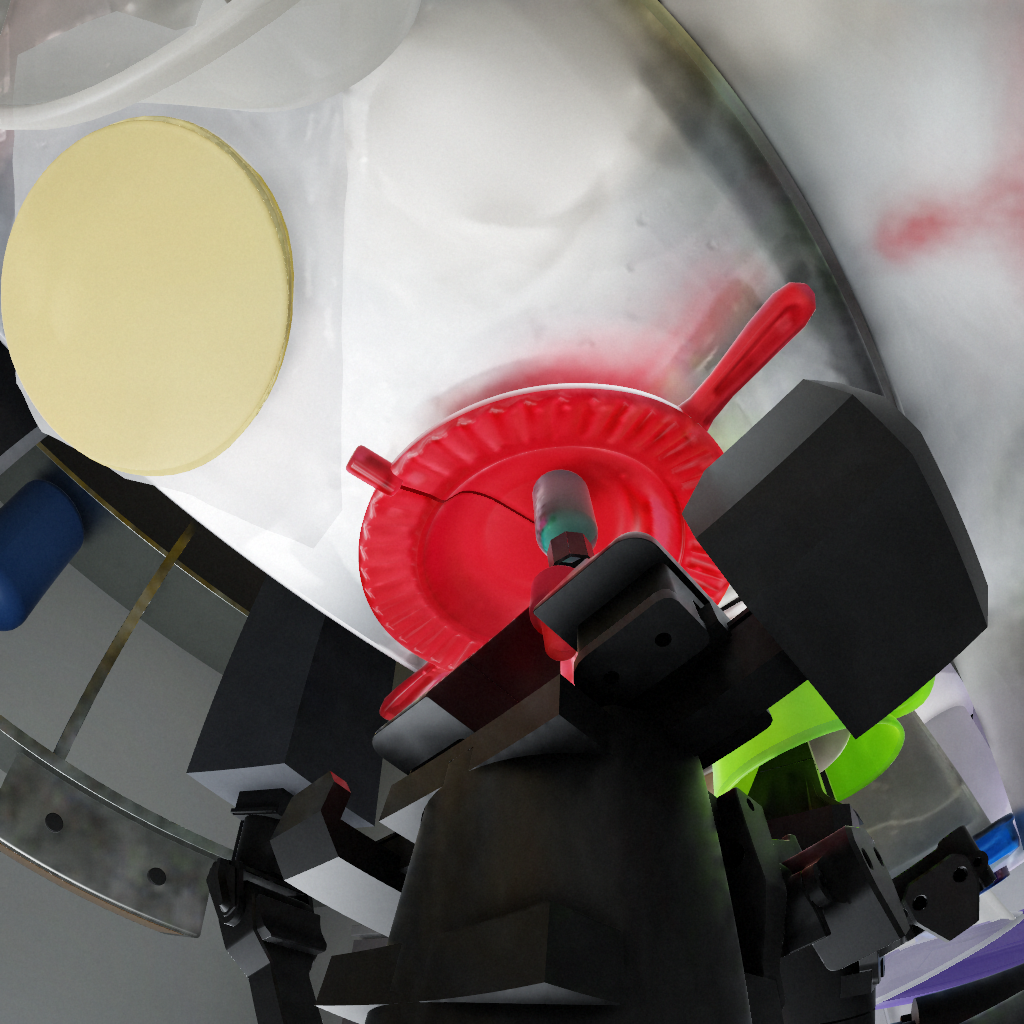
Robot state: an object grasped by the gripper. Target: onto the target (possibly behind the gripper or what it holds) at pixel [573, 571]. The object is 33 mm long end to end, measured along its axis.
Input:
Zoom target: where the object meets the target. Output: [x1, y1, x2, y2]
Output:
[480, 490, 670, 680]
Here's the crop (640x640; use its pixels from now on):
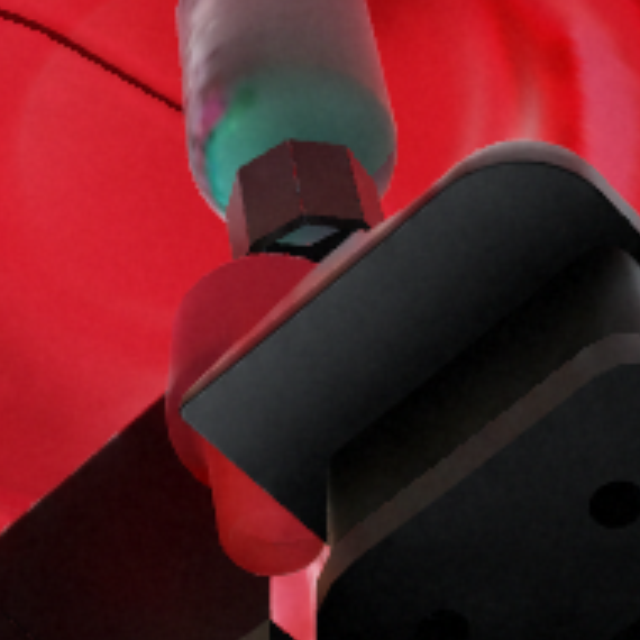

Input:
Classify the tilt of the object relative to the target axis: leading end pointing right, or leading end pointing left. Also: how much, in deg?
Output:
Right, 3°

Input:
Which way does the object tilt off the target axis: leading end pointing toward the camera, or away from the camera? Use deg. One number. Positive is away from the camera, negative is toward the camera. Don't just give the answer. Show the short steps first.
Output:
If it were straight, the object would be seen about 43° from end-on
It's seen about 32° from end-on
Its back end leans 43 - 32 = 11° toward the camera, so its leading end points away from the camera
Answer: 11

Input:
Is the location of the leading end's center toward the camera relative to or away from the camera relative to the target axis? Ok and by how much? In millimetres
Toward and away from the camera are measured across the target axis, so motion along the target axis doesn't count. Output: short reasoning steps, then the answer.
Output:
Leading end at (275, 336), target at (316, 276)
Gap along the axis ≈ 6.0 mm
Pushed straight on, it lands at (268, 298)
Its miss has a component of 13.5 px away from the camera
Scale that way ≈ 7.01 px/mm
Offset = 13.5 / 7.01 = 1.9 mm
Answer: Away, 1.9 mm
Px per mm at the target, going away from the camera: 7.1
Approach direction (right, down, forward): [-0.04, -0.56, 0.83]
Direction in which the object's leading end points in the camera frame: [0.06, -0.40, 0.91]
